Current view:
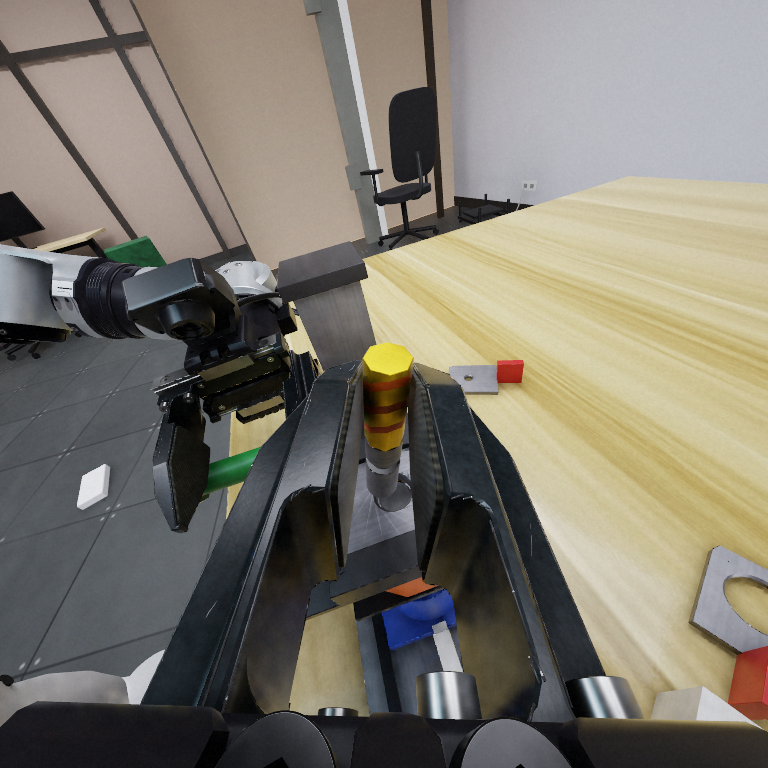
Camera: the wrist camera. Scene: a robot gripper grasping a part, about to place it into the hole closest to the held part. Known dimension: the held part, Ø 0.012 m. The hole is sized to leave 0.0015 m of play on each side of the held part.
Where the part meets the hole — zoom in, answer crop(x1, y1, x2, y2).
crop(310, 400, 450, 540)
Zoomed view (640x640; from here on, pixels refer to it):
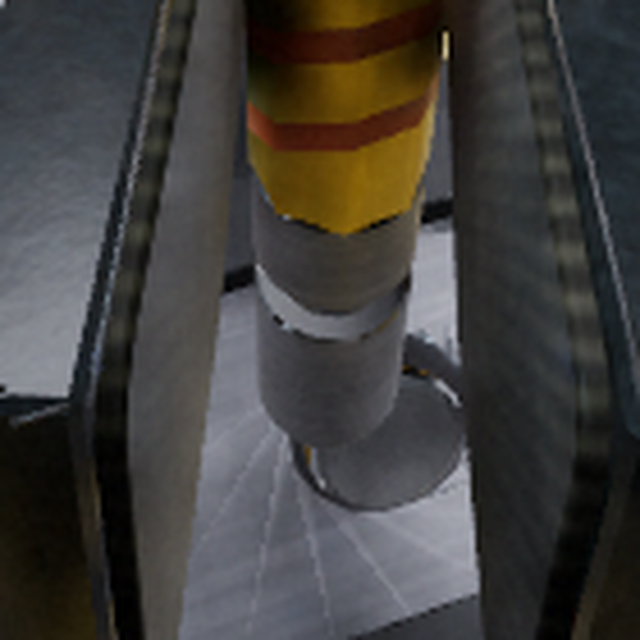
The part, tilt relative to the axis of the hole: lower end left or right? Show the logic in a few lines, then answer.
Lower end at x=326, y=393
30 mm back along its center line: x=337, y=196
If it were straight, that would be at x=241, y=179
The difference has a component of 83.2 px right
At about 14.1 px/mm, that's 83.2 / 14.1 = 5.9 mm
Its rear end leans asin(5.9 / 30) = 11° that way, so its lower end points left
=> Left
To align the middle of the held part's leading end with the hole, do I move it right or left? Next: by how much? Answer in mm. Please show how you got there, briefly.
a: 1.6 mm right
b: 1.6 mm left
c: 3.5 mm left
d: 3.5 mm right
Lower end at x=326, y=393, hole at x=378, y=417
Gap along the axis ≈ 8.2 mm
Pushed straight in, it lands at x=345, y=440
Its miss has a component of 38.9 px left
Scale that way ≈ 11.12 px/mm
Offset = 38.9 / 11.12 = 3.5 mm
=> d
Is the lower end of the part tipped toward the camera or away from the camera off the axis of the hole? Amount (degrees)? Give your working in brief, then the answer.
Lower end at x=326, y=393
30 mm back along its center line: x=337, y=196
If it were straight, that would be at x=241, y=179
The difference has a component of 43.8 px toward the camera
At about 10.9 px/mm, that's 43.8 / 10.9 = 4.0 mm
Its rear end leans asin(4.0 / 30) = 8° that way, so its lower end points away from the camera
=> Away, 8°
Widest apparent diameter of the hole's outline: 182 px
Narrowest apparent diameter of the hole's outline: 162 px
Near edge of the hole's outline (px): x=410, y=498
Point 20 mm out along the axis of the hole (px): x=334, y=294
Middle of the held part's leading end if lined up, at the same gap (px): x=361, y=369
